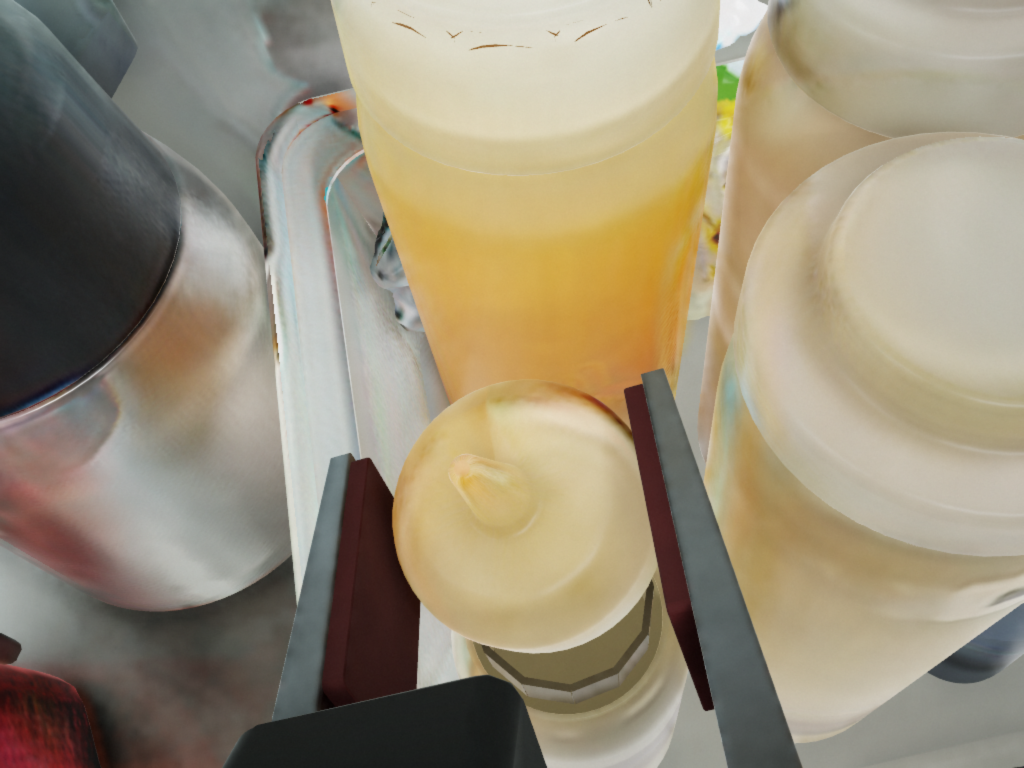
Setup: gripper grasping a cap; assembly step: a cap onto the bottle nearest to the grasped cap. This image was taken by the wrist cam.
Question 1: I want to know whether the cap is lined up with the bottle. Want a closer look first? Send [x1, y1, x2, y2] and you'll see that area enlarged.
[280, 268, 780, 768]
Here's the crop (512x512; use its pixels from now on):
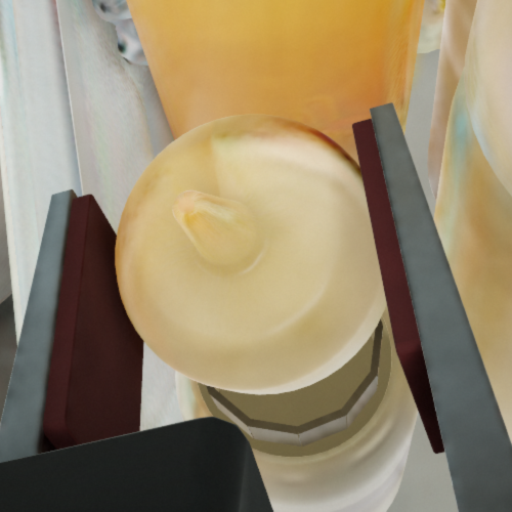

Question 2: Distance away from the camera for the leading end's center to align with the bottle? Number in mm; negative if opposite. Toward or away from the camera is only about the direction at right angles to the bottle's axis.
-3.1

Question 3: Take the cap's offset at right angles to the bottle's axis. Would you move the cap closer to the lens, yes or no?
Yes

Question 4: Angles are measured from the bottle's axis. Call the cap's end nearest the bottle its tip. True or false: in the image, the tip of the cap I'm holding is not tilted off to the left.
True

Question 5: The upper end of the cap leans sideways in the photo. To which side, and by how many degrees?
Left, 11°

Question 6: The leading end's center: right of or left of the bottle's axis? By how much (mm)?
left, 0.4 mm

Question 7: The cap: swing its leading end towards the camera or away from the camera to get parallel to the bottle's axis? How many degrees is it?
towards, 7 degrees

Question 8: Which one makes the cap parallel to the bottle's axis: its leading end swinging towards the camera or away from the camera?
towards
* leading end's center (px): [264, 259]
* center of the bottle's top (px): [287, 335]
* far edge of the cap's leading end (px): [230, 142]
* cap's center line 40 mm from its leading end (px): [188, 207]
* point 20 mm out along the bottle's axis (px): [279, 304]
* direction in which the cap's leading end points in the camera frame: [0.26, 0.30, 0.92]
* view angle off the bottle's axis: 16 degrees
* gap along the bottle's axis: 35.0 mm
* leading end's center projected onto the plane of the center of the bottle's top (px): [281, 320]
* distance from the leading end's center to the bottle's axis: 3.1 mm
